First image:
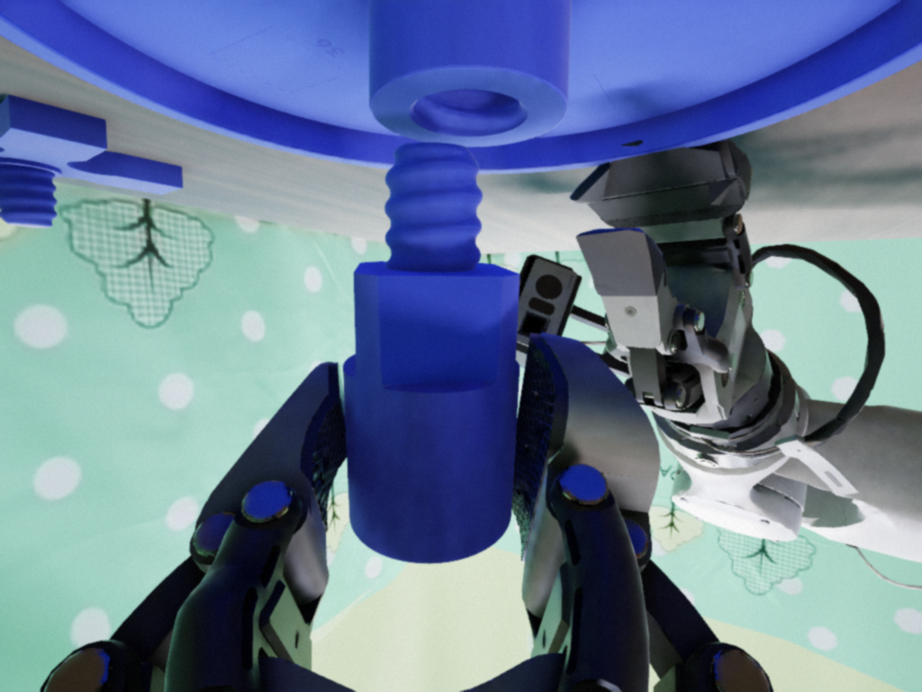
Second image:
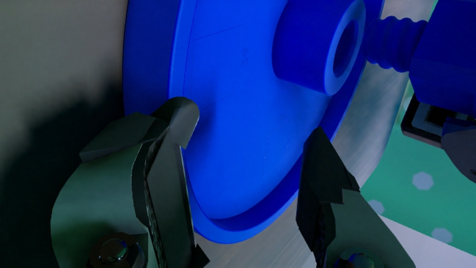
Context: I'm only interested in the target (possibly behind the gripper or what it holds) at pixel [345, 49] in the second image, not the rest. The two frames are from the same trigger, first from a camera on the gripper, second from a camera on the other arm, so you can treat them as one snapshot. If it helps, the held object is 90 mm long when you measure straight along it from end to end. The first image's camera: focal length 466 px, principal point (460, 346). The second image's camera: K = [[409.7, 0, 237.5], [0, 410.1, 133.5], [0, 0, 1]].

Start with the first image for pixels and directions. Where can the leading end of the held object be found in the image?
(433, 148)
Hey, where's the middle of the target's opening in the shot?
(469, 116)
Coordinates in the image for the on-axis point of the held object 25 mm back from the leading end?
(432, 262)
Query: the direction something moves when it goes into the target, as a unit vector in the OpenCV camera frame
[0.02, -1.00, -0.10]
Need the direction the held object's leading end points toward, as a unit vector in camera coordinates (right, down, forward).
[0.02, -0.97, -0.25]
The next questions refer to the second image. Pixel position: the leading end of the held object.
(369, 38)
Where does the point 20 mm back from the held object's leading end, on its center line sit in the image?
(415, 47)
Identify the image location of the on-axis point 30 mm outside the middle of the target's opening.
(414, 67)
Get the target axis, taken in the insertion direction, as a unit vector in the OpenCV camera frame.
[-0.83, -0.34, 0.45]
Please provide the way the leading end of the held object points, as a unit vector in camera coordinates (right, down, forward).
[-0.75, -0.31, 0.58]
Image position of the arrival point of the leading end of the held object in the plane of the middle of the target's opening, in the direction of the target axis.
(353, 34)
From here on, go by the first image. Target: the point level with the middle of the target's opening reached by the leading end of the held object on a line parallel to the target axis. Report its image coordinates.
(434, 112)
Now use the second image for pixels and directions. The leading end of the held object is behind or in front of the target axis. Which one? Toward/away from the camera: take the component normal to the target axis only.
behind
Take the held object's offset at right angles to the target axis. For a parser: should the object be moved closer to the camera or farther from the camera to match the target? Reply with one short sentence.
It should be moved closer to the camera.
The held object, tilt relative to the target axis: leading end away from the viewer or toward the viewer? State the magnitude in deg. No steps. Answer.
9 degrees away
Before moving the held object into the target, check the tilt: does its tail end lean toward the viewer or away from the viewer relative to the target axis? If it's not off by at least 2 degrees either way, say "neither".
toward
